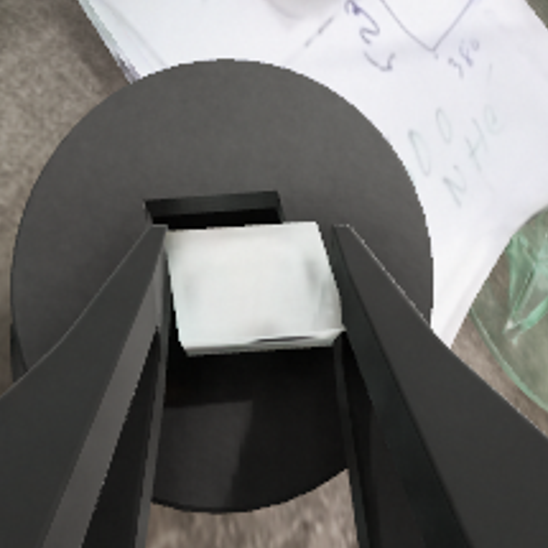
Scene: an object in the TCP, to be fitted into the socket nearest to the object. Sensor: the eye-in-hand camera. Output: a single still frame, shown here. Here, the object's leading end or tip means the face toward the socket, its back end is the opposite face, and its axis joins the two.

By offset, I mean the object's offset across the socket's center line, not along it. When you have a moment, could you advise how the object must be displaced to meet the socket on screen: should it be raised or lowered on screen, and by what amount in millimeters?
Raised, 10 mm
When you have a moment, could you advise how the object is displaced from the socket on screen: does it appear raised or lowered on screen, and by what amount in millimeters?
Lowered, 10 mm
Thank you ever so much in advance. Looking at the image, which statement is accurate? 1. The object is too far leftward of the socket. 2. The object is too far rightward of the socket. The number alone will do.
2
